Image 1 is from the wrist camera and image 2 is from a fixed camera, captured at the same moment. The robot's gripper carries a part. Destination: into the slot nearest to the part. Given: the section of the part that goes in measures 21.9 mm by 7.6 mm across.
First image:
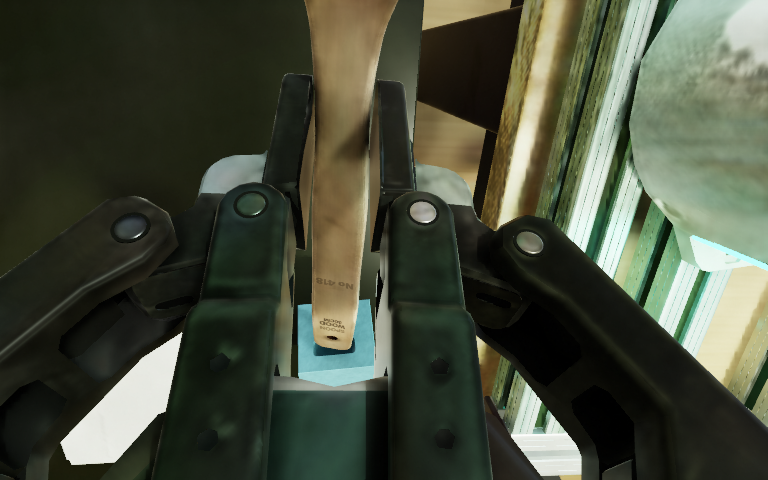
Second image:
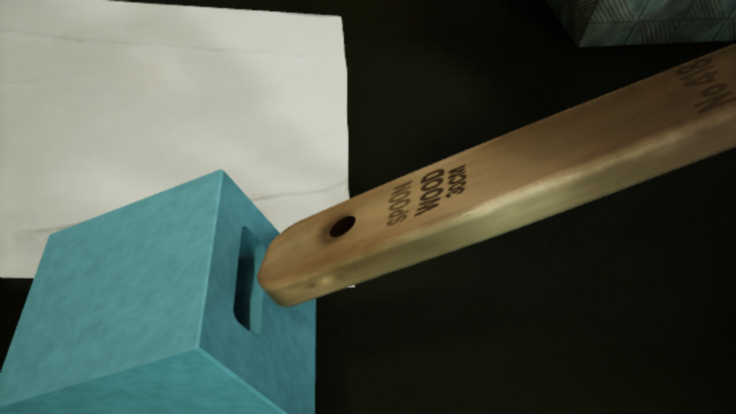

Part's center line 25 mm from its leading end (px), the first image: [333, 328]
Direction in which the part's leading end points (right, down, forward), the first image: [-0.11, 0.50, 0.86]
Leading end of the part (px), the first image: [333, 343]
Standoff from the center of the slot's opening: 4.2 mm
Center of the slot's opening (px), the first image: [334, 346]
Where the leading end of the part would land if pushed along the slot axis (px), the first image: [333, 346]
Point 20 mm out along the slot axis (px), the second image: [333, 252]
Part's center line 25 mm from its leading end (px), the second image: [366, 234]
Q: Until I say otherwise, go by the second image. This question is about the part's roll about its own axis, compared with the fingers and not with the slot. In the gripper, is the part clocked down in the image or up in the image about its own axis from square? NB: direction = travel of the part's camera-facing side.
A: Up
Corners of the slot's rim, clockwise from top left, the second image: [242, 222], [266, 247], [259, 340], [232, 316]
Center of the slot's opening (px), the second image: [250, 279]
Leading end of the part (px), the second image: [268, 273]
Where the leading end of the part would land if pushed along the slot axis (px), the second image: [251, 278]
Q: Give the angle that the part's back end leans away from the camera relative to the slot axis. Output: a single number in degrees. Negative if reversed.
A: -8
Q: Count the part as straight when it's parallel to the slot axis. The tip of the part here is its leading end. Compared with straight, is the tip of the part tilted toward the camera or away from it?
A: The tip is tilted 8° away from the camera.
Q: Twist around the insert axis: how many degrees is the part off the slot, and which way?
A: 15°, clockwise
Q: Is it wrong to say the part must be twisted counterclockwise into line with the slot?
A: No
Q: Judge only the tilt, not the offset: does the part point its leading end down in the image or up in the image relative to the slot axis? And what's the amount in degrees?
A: 3° down
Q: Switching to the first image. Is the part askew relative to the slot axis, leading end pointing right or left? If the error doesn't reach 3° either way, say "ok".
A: ok
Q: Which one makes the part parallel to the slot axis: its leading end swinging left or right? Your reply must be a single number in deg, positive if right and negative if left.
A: +2
